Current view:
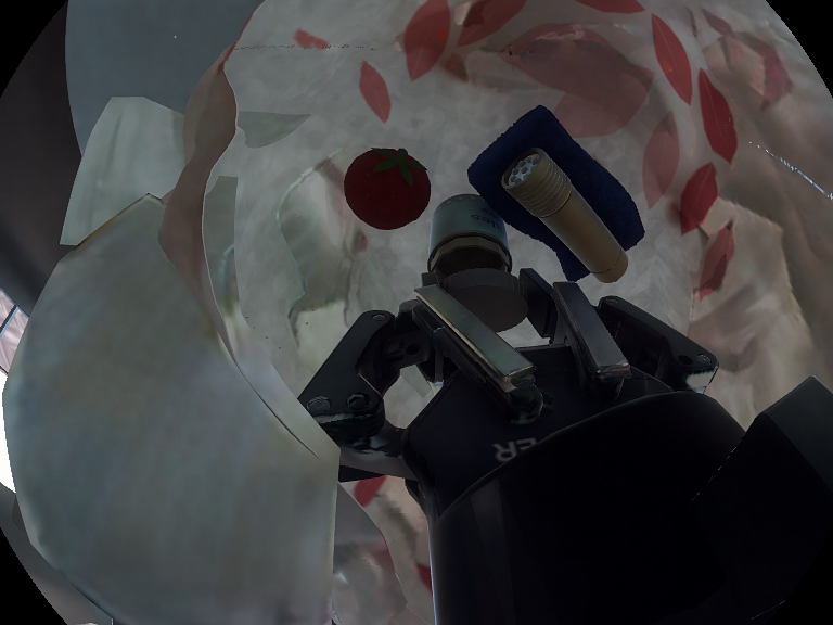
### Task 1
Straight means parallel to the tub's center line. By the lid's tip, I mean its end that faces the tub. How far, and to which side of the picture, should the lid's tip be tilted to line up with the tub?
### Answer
2° to the left
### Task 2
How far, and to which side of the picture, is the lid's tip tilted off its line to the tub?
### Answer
2° to the right
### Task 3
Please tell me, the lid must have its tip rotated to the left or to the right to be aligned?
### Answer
To the left.
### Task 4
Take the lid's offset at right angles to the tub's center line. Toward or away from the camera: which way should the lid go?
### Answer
Toward the camera
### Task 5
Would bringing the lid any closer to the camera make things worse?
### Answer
No
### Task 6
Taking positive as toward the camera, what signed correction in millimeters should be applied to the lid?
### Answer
+6.0 mm
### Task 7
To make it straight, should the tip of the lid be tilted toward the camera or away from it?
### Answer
The tip should be tilted 10° away from the camera.
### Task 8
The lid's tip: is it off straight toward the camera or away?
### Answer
Toward, by 10°.
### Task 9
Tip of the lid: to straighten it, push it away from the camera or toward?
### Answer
Away
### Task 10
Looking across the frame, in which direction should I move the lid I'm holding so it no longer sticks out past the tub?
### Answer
To the left.
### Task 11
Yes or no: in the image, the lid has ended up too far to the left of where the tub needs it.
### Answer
No
